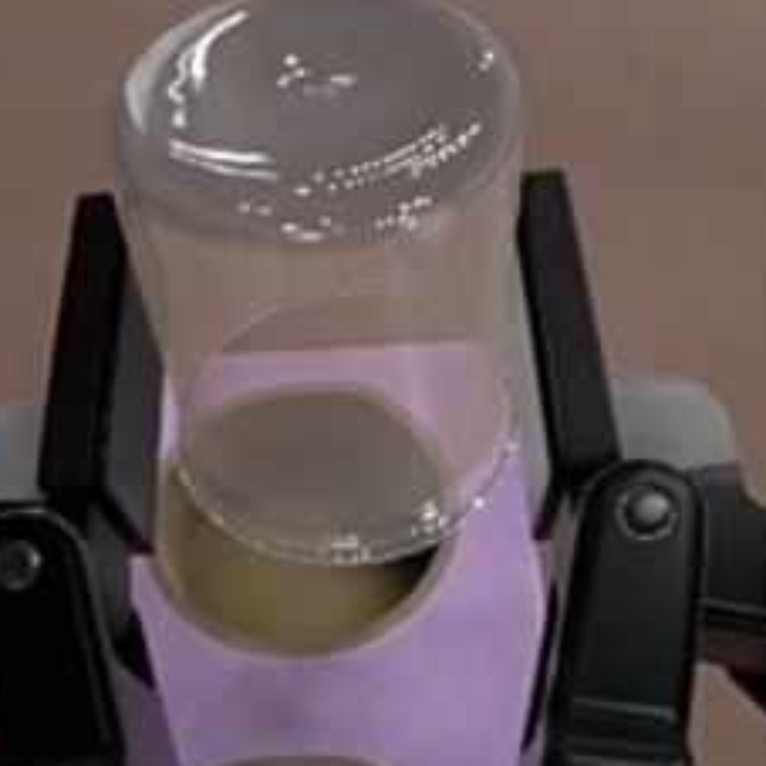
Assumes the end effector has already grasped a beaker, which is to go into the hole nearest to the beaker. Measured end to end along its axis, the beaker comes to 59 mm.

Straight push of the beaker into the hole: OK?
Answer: Not yet. Move the beaker 10.0 mm left and 5.5 mm away from the camera. Then slide it straight in.
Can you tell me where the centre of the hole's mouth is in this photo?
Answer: [300, 507]
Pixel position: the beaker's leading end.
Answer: [347, 411]
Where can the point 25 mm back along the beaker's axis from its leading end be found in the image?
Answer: [333, 292]
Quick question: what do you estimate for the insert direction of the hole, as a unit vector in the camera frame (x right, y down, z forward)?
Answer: [0.09, 0.77, 0.63]
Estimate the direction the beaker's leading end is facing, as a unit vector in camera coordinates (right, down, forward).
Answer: [0.08, 0.79, 0.60]
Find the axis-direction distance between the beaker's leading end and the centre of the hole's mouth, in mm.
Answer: 34.1
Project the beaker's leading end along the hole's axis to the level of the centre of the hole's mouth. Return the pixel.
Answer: [363, 522]
